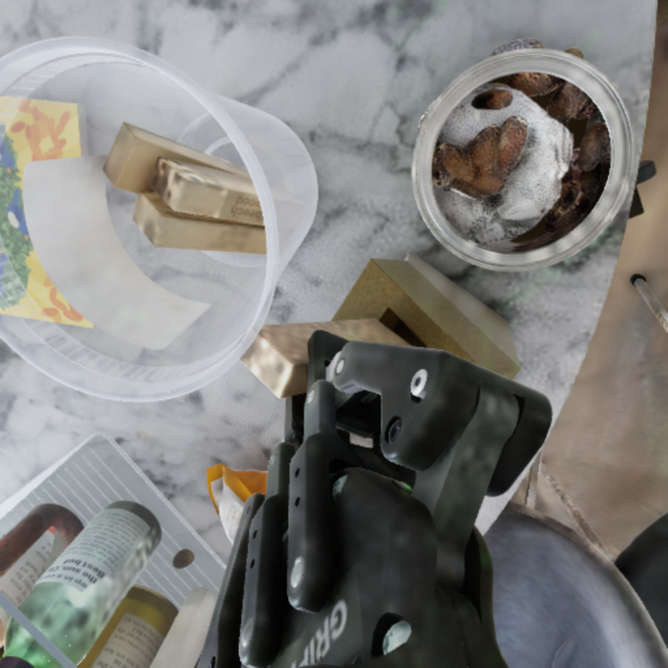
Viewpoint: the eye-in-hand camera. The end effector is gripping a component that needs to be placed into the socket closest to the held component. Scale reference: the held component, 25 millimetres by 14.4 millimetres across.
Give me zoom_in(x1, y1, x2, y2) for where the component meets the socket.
zoom_in(190, 190, 480, 480)
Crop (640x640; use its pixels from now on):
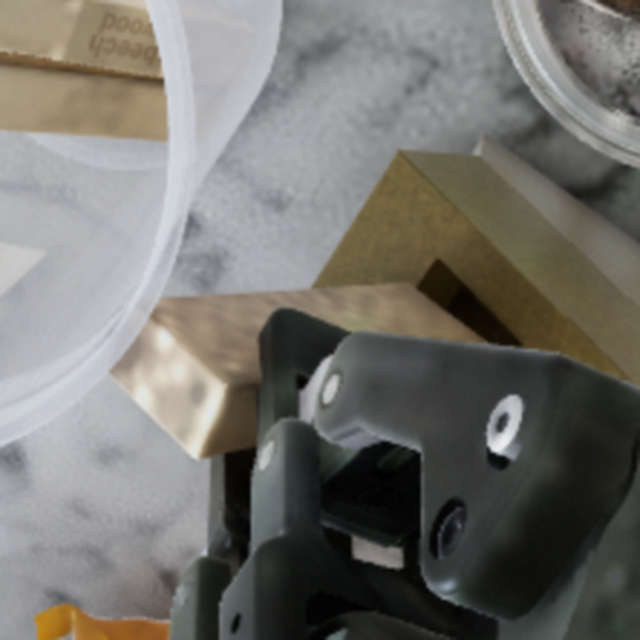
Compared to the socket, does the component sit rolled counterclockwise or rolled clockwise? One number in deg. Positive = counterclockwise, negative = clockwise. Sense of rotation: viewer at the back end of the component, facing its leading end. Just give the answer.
10
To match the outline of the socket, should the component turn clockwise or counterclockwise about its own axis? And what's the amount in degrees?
Clockwise, 10°
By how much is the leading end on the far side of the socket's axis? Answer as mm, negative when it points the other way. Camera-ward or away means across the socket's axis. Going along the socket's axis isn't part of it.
2.3
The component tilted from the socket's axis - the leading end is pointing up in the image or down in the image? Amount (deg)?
0°
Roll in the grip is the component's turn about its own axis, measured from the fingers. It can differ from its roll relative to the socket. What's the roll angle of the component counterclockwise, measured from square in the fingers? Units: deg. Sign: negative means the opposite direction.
8
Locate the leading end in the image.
(436, 344)
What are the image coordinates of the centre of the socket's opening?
(458, 332)
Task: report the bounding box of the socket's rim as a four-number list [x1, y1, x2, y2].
[394, 256, 527, 410]
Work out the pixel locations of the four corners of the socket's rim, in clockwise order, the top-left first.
(437, 256), (527, 348), (479, 410), (394, 318)
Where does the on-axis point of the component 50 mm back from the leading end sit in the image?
(266, 365)
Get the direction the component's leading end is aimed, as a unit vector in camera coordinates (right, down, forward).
[0.65, -0.06, 0.76]
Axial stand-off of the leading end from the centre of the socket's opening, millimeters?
4.7 mm
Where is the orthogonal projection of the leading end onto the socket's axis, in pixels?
(445, 334)
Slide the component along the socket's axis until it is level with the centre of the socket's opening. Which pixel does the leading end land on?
(450, 342)
